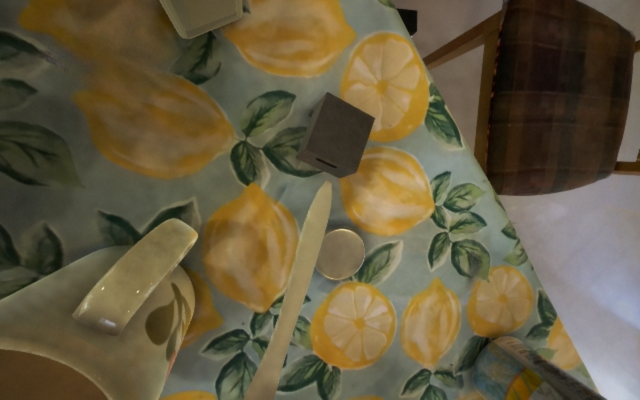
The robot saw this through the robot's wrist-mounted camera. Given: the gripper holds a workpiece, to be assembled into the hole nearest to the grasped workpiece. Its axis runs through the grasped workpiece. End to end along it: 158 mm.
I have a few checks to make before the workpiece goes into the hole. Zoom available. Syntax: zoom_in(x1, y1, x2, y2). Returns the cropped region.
zoom_in(250, 120, 380, 250)
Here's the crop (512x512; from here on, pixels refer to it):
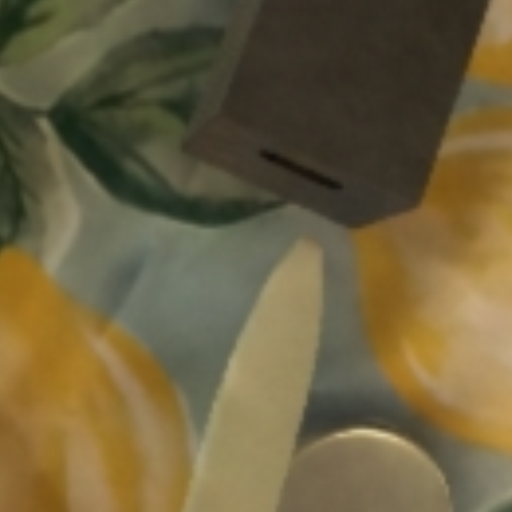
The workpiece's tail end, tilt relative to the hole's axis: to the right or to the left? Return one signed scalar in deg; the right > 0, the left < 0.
3
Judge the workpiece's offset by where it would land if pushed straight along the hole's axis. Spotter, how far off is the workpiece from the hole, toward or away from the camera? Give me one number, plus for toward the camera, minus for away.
-4 mm
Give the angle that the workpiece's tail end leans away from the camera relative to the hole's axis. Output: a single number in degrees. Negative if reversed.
-9
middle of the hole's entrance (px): [300, 170]
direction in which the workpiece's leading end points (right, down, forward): [0.28, -0.91, 0.31]
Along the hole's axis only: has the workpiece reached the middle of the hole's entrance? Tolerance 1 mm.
no
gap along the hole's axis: 8 mm
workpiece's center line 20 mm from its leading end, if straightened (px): [263, 366]
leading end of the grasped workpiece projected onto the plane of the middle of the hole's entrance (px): [328, 188]
